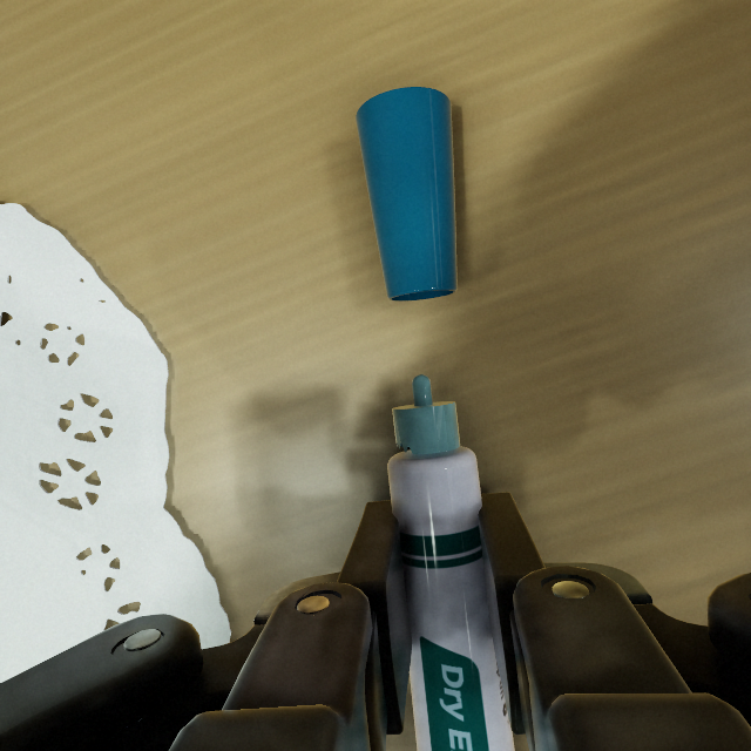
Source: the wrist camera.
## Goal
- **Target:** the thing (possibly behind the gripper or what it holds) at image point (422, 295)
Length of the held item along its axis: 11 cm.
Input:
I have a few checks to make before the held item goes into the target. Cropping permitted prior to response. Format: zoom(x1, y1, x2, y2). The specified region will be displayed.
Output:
zoom(190, 220, 560, 590)
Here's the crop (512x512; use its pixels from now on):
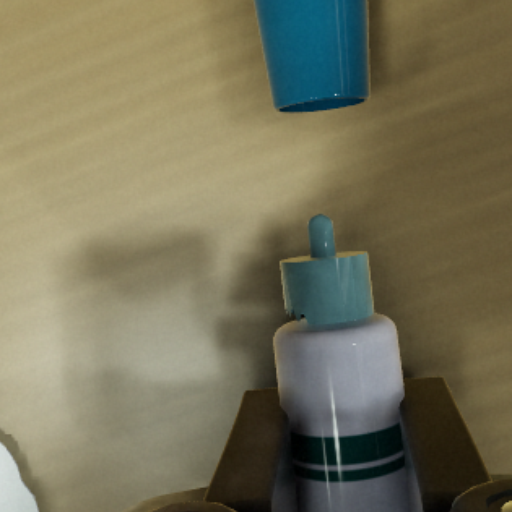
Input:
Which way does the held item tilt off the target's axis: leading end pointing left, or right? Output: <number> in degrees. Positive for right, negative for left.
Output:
-1
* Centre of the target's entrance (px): (321, 105)
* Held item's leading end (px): (318, 213)
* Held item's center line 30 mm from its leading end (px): (344, 436)
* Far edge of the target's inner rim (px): (321, 110)
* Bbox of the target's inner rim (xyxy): [278, 97, 365, 112]
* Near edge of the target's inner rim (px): (321, 99)
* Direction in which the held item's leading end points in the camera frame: [-0.12, -0.99, 0.00]
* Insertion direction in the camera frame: [-0.11, -0.99, -0.02]
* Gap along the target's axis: 0.0145 m
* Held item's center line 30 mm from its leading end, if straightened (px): (342, 435)
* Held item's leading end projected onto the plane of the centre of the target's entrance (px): (307, 105)
